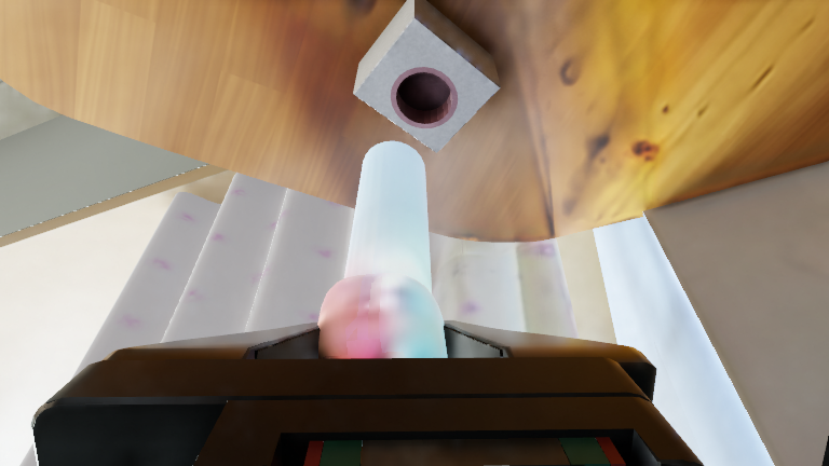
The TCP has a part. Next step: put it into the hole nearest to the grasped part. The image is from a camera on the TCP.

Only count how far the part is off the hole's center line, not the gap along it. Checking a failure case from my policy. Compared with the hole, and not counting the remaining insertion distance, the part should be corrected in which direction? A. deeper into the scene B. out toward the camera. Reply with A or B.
B
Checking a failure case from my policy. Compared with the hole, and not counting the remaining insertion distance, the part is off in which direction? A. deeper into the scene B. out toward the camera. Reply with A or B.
A
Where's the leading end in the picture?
[394, 168]
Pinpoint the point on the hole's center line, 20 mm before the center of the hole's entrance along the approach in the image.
[424, 120]
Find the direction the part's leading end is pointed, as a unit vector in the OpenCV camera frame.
[0.00, -0.55, 0.83]
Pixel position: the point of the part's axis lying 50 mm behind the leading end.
[388, 241]
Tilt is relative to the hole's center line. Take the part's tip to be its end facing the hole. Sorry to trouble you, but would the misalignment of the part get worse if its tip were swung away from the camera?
Yes
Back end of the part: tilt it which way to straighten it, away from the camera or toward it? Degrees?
Away from the camera, 6.4°
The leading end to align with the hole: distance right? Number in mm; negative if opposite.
12.0
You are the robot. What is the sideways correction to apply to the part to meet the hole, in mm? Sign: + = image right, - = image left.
+12.0 mm
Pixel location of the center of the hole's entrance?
[424, 98]
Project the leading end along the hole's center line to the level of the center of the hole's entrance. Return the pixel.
[397, 105]
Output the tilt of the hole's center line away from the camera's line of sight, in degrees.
26.1 degrees
